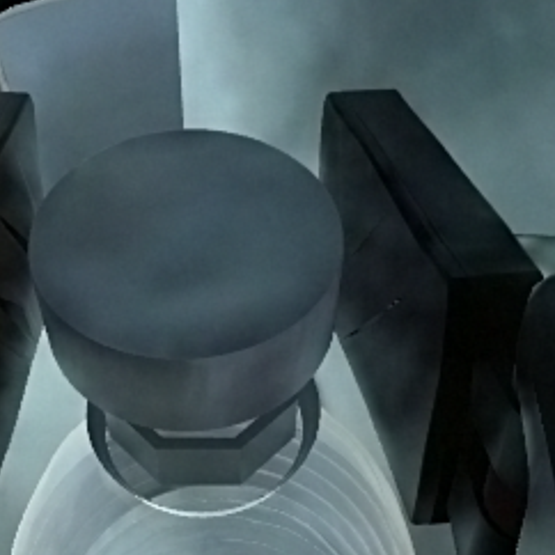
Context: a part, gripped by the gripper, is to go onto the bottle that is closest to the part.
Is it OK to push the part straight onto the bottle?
No. Shift the part 1.9 mm away from the camera. Then slide it straight on.
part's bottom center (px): (191, 309)
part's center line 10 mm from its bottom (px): (186, 238)
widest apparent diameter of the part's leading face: 288 px
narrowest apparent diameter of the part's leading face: 224 px
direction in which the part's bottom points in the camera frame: [0.01, 0.61, 0.79]
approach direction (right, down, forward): [0.00, 0.62, 0.78]
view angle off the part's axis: 39°
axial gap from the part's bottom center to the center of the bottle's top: 12.0 mm
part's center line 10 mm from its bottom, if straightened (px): (187, 237)
